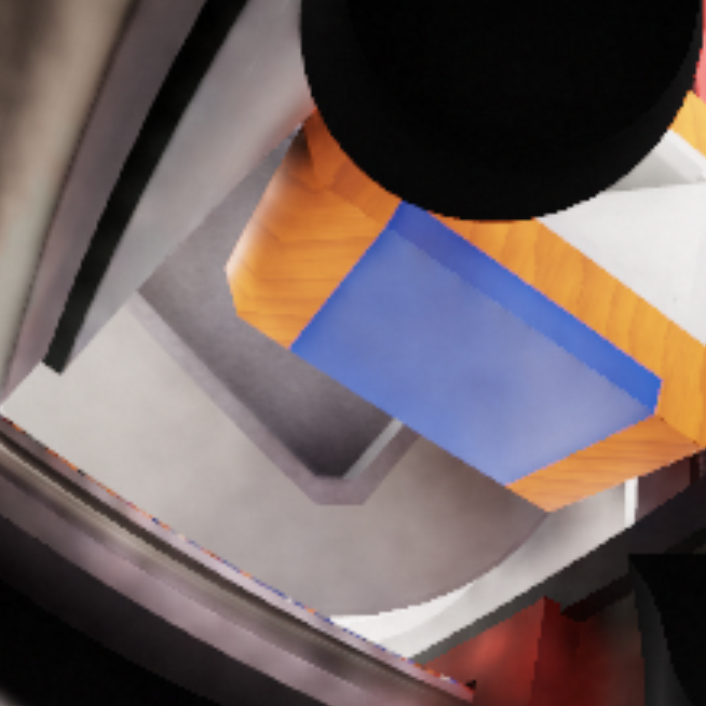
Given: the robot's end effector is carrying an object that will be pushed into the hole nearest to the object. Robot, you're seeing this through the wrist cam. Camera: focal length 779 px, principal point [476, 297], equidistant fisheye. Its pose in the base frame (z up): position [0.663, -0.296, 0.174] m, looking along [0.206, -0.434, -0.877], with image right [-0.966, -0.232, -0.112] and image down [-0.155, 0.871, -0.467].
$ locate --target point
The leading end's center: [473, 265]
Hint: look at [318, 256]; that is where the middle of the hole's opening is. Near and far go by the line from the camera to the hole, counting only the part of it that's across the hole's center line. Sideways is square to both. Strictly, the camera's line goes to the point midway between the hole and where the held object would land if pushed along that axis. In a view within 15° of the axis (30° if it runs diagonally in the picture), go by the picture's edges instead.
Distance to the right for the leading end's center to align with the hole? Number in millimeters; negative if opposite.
-20.5
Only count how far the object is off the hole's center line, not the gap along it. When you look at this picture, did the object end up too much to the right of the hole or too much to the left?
right
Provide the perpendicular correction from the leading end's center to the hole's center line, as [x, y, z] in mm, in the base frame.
[16.3, -7.1, 10.2]
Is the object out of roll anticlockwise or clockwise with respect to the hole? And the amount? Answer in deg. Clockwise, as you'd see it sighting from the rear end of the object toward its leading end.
Anticlockwise, 14°
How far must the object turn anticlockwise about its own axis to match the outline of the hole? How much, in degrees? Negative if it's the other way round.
-14
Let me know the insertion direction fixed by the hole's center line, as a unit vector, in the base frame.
[0.58, 0.21, -0.78]
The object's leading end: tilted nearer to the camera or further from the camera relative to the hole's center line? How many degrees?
Further, 3°
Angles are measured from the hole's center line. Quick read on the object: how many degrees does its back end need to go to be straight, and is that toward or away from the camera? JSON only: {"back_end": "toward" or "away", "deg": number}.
{"back_end": "away", "deg": 3}
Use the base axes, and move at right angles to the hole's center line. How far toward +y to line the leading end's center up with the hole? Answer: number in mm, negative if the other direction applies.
-7.1
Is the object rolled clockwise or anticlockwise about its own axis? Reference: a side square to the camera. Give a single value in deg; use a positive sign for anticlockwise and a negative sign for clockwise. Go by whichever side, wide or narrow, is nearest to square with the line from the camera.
16
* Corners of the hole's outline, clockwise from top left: [72, 217], [309, 78], [518, 289], [339, 499]
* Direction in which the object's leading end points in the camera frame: [-0.50, 0.43, 0.75]
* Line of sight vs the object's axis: 43°
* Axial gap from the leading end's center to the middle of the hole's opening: 24.3 mm
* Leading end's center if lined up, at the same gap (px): [376, 179]
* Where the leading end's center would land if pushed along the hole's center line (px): [403, 330]
